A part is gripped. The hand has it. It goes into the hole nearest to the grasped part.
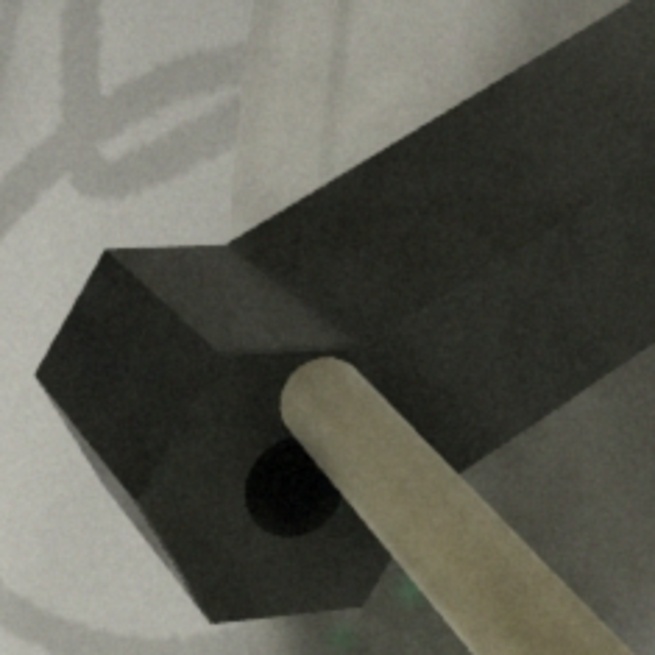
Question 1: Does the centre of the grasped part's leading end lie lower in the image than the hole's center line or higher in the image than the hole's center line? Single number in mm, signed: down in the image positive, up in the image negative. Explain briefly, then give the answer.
Leading end at x=320, y=397, hole at x=295, y=487
Gap along the axis ≈ 9.9 mm
Pushed straight in, it lands at x=266, y=351
Its miss has a component of 139.2 px up in the image
Scale that way ≈ 13.99 px/mm
Offset = 139.2 / 13.99 = 9.9 mm
Answer: -9.9

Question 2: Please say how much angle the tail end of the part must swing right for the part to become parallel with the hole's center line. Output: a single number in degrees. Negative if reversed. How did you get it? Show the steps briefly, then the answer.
Leading end at x=320, y=397
20 mm back along its center line: x=433, y=524
If it were straight, that would be at x=456, y=512
The difference has a component of 22.6 px left
At about 17.39 px/mm, that's 22.6 / 17.39 = 1.3 mm
Its tail end leans asin(1.3 / 20) = 4° that way, so its leading end points right
Answer: +4
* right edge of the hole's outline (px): x=345, y=479
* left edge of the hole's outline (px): x=244, y=495
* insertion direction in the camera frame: [-0.39, -0.39, 0.83]
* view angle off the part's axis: 27 degrees
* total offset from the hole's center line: 10.1 mm
